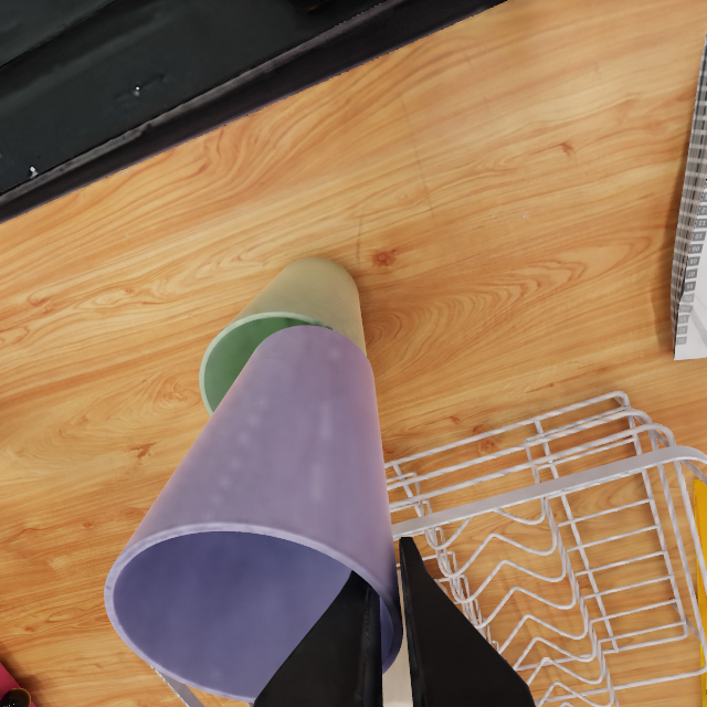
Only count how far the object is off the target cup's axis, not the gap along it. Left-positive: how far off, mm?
-11 mm

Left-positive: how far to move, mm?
11 mm

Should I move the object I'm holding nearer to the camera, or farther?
I should move it farther.

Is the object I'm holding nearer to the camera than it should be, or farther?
It's nearer than it should be.

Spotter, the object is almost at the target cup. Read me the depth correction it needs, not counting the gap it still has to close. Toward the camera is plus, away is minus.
-17 mm

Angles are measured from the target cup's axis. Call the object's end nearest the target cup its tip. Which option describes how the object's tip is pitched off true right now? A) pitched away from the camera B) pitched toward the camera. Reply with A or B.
B

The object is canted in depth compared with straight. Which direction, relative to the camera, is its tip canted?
Toward the camera

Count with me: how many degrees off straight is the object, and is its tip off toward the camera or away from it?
4.6 degrees, toward the camera.
